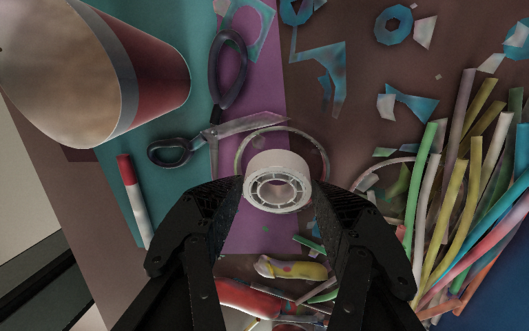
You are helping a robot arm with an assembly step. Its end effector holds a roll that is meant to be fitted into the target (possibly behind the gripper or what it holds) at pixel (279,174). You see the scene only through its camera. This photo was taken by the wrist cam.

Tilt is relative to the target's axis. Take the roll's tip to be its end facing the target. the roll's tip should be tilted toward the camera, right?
no
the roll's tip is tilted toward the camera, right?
yes
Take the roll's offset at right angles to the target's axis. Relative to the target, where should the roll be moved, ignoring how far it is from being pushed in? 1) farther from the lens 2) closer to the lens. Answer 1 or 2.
1
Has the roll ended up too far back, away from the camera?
No
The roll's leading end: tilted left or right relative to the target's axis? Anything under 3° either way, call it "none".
Left
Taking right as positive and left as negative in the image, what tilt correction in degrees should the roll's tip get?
8°
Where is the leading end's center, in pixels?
(277, 174)
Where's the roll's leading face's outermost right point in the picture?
(308, 178)
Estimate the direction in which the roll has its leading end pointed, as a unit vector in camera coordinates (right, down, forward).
[0.08, -0.65, 0.75]
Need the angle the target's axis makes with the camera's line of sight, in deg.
26
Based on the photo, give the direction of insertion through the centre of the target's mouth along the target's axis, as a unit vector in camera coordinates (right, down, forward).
[0.17, -0.38, 0.91]
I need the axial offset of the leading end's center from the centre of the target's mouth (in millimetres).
12.3
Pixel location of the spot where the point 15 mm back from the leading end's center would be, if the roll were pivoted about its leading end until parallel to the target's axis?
(275, 182)
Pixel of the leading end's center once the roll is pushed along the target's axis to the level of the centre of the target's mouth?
(278, 168)
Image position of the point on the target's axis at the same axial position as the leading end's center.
(278, 180)
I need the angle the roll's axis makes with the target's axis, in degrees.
19
